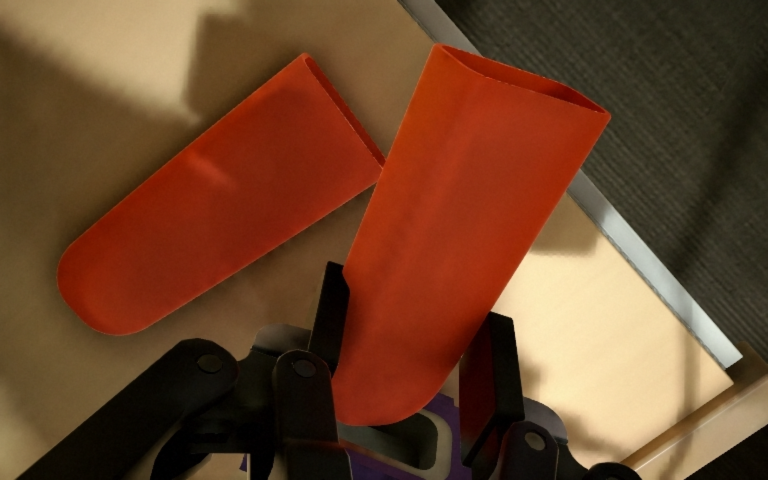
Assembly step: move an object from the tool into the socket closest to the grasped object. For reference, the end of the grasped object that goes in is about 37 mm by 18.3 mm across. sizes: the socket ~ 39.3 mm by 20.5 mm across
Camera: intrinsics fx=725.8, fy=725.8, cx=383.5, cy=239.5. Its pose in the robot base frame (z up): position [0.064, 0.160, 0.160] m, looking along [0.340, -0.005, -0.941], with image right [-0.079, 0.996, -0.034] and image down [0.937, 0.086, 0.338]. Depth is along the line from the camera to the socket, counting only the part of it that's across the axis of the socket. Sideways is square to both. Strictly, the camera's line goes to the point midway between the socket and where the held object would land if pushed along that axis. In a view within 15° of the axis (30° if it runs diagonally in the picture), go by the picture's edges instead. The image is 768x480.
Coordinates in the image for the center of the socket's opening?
(375, 422)
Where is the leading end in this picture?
(357, 408)
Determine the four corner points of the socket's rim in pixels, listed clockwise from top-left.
(319, 372), (439, 421), (434, 475), (303, 423)
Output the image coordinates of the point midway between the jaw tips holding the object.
(408, 313)
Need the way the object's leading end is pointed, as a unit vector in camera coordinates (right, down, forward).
[-0.39, 0.82, 0.42]
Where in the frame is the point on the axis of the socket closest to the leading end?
(376, 419)
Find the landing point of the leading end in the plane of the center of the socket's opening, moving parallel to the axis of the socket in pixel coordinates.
(355, 411)
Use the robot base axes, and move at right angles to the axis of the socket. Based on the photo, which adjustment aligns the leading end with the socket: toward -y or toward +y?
+y
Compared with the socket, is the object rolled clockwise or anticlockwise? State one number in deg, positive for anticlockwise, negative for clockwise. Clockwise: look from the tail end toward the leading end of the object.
30
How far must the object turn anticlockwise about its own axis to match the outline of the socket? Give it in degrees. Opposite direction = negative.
-30
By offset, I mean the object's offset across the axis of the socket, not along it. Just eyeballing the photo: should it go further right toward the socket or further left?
It should go further right.
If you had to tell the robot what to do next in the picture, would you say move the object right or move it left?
I'd say move it right.
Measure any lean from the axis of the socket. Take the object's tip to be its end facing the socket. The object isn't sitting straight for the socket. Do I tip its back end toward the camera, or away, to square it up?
Toward
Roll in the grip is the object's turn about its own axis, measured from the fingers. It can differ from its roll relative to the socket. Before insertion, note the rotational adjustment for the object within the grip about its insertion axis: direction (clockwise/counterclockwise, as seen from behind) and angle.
Clockwise, 27°
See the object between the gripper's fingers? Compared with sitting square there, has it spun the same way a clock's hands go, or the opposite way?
It has spun the opposite way to a clock's hands, by 27°.
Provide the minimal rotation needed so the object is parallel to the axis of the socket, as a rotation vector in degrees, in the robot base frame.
[2, 7, -1]
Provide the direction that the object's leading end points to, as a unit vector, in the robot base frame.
[0.94, -0.32, -0.11]
